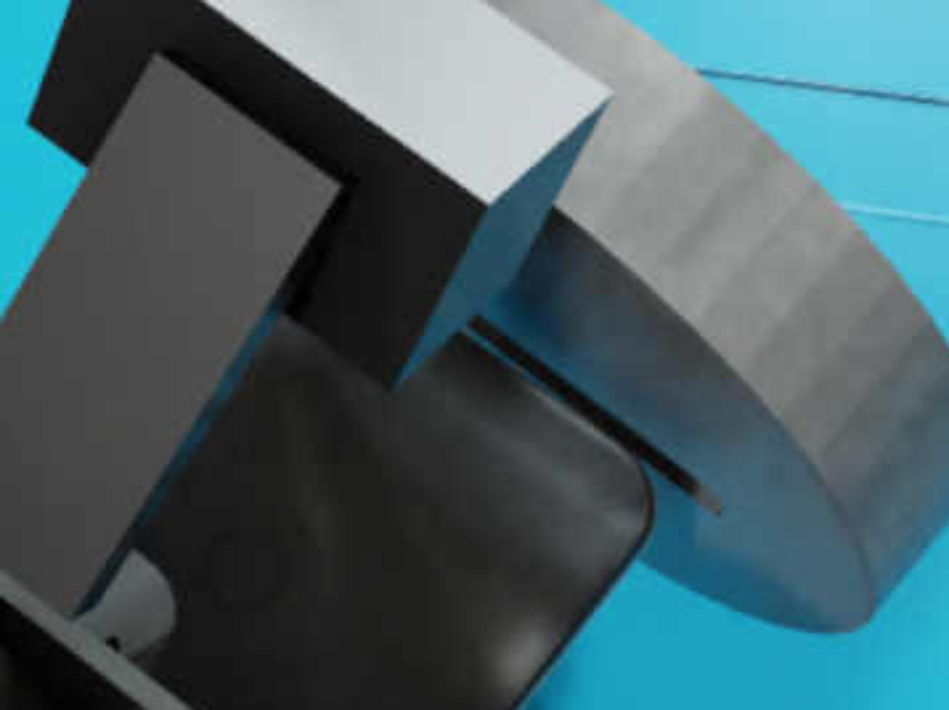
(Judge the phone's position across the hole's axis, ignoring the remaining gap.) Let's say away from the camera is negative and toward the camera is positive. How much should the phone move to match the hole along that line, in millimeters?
-11.1 mm

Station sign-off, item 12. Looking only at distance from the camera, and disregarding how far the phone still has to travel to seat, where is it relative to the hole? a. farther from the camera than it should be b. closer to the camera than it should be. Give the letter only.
b

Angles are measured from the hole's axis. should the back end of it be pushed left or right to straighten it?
left

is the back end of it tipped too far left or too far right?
right

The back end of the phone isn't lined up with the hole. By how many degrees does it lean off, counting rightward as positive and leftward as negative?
+2°

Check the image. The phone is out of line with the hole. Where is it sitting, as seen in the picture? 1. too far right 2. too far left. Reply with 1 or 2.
2
